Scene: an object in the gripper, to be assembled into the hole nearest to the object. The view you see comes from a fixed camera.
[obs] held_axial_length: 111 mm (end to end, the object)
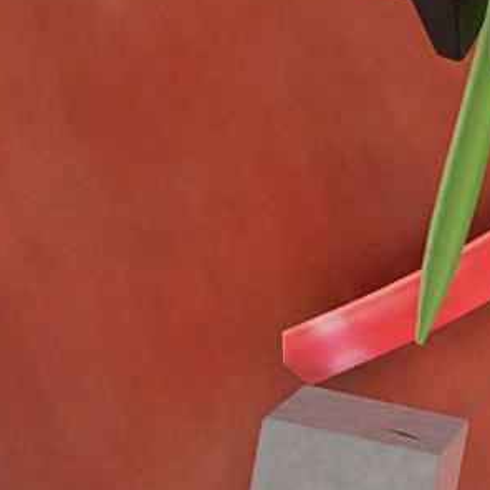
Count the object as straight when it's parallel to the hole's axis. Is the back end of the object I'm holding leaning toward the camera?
Yes.
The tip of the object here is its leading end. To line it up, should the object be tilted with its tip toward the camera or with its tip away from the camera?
Tilt it 3° with its tip toward the camera.
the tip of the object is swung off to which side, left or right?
left
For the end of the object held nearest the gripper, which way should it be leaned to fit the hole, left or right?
left
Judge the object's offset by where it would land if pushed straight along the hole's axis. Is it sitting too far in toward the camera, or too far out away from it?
Too far in toward the camera
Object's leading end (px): [418, 344]
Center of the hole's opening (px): [405, 434]
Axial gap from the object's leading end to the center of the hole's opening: 15.7 mm
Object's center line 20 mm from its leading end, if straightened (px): [440, 223]
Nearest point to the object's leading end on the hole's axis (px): [422, 342]
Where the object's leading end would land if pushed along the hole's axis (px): [401, 437]
